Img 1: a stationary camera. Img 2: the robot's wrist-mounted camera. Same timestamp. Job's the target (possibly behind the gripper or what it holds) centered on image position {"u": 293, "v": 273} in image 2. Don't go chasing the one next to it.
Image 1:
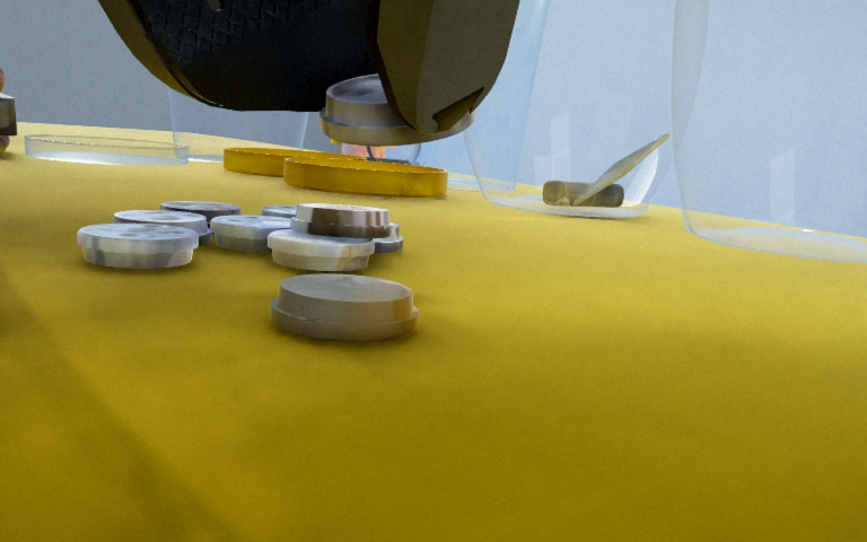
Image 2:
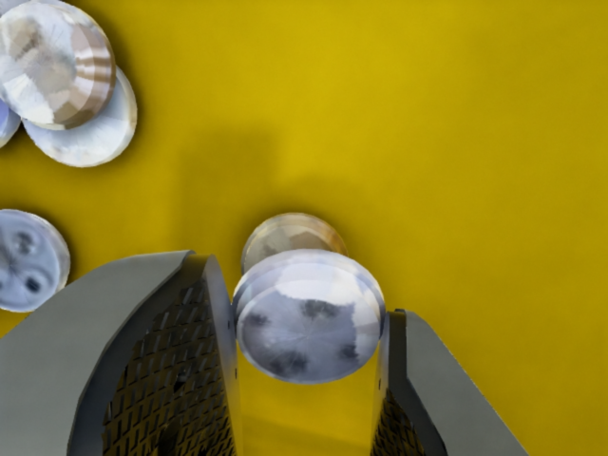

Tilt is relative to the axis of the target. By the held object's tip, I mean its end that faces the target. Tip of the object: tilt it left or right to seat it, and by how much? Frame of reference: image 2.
Right by 7°

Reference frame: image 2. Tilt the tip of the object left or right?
Right

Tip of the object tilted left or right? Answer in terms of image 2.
Left

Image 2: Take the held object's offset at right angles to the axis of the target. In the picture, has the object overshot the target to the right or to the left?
It has overshot to the right.

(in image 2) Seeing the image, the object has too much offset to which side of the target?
The right

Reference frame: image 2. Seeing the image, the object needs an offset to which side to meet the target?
The left

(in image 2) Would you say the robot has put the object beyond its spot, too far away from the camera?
No

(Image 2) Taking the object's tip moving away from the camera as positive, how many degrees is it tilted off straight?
-16°

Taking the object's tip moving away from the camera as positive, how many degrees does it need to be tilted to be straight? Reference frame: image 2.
16°

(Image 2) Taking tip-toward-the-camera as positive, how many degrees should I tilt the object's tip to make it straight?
-16 degrees
